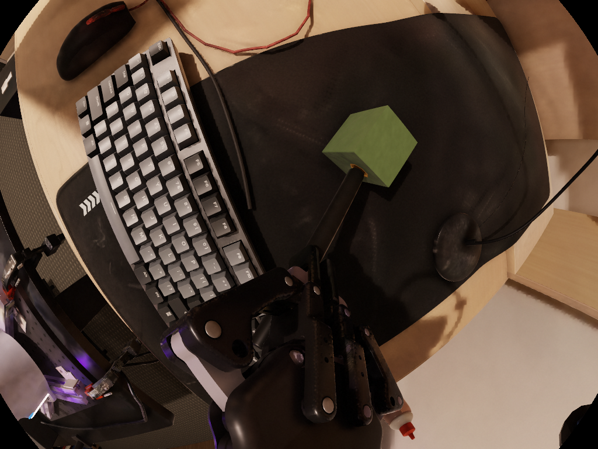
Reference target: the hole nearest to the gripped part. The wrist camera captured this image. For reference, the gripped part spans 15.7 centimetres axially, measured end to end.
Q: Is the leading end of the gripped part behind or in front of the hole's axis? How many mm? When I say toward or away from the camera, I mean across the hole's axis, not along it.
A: Unclear from this view: probably between 13.0 mm in front and 0.0 mm. I'd look again from closer, or from another side.
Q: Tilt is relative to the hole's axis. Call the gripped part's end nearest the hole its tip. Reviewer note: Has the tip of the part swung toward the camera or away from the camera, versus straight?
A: The tip has swung 26° away from the camera.
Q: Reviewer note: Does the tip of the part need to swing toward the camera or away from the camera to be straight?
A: The tip needs to swing 26° toward the camera.
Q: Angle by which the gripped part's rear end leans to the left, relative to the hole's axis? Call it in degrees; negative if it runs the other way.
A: -6
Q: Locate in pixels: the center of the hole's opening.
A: (359, 170)
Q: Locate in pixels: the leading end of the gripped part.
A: (357, 172)
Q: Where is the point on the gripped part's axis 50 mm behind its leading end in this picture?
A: (333, 217)
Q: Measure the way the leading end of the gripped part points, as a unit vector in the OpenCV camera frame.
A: [0.48, -0.78, 0.39]
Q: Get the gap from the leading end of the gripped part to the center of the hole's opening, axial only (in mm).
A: 3.7 mm
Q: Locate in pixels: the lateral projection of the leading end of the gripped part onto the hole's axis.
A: (356, 173)
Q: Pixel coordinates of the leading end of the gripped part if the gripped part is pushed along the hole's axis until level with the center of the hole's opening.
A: (359, 169)
